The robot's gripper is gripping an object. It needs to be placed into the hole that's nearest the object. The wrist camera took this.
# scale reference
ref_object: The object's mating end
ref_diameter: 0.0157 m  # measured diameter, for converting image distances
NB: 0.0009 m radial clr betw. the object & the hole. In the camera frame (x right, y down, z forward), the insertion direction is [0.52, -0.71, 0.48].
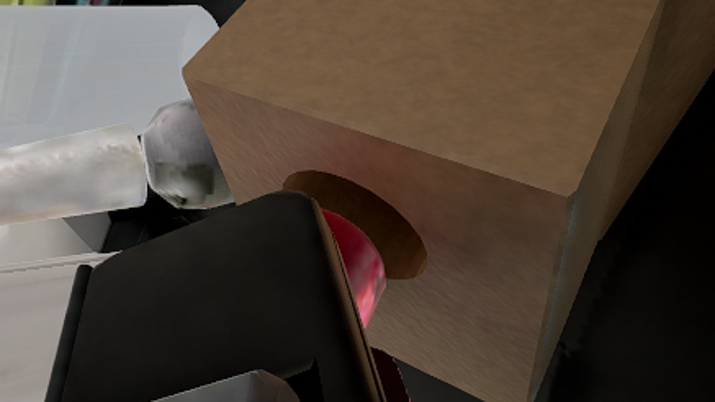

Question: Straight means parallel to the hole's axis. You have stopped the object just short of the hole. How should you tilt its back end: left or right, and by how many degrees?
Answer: Right, 3°
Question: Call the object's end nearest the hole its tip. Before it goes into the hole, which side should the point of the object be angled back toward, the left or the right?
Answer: It should be angled back toward the left.
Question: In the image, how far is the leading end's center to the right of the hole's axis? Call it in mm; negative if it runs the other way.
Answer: -0.4
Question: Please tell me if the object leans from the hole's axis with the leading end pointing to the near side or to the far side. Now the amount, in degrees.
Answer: 9 degrees to the far side
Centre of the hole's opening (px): (351, 227)
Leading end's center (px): (334, 247)
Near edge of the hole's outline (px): (374, 192)
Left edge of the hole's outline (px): (282, 183)
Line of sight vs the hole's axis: 63 degrees
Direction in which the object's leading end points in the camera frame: [0.53, -0.60, 0.60]
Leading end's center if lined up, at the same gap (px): (338, 248)
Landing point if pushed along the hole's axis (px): (347, 226)
